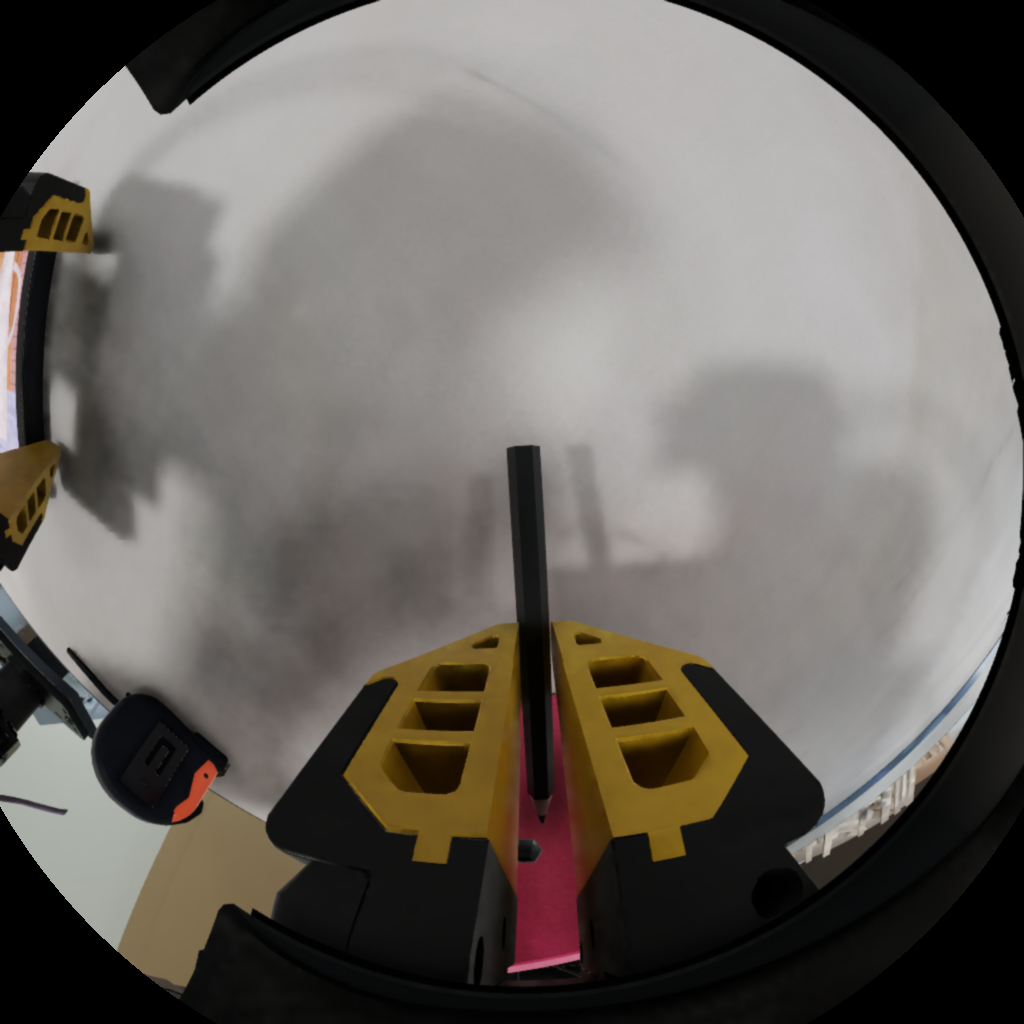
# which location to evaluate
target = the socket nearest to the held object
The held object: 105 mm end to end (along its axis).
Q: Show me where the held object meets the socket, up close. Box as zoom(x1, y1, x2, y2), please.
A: zoom(450, 720, 600, 870)
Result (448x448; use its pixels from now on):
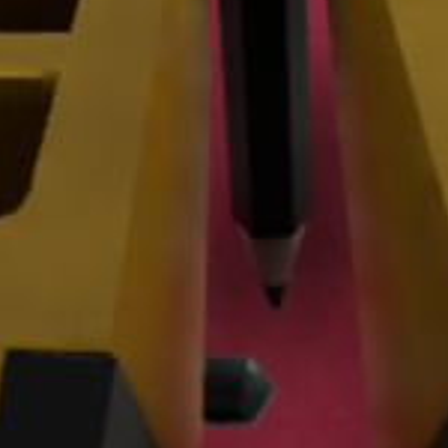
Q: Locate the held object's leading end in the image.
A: [275, 305]
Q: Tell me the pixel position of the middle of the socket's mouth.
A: [228, 389]
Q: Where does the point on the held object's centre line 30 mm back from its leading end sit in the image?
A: [266, 78]
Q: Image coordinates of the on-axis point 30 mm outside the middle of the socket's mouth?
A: [248, 273]
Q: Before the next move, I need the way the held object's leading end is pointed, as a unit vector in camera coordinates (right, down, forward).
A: [0.06, 1.00, 0.05]
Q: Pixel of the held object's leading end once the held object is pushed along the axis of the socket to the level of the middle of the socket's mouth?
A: [268, 336]
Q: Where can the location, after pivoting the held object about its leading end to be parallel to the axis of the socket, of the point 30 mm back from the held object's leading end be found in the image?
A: [304, 160]
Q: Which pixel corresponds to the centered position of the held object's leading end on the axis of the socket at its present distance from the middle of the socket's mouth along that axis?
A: [233, 361]
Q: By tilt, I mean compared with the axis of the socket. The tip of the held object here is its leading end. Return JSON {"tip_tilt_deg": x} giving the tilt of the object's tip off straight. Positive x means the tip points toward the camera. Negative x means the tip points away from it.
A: {"tip_tilt_deg": 18}
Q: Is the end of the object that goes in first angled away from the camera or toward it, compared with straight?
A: toward
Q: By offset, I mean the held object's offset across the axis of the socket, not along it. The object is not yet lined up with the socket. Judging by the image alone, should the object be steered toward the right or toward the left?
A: Toward the left
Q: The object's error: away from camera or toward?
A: Away from the camera.
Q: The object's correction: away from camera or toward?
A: Toward the camera.
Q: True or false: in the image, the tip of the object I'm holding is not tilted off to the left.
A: True
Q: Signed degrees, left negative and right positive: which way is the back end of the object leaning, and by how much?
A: -8°
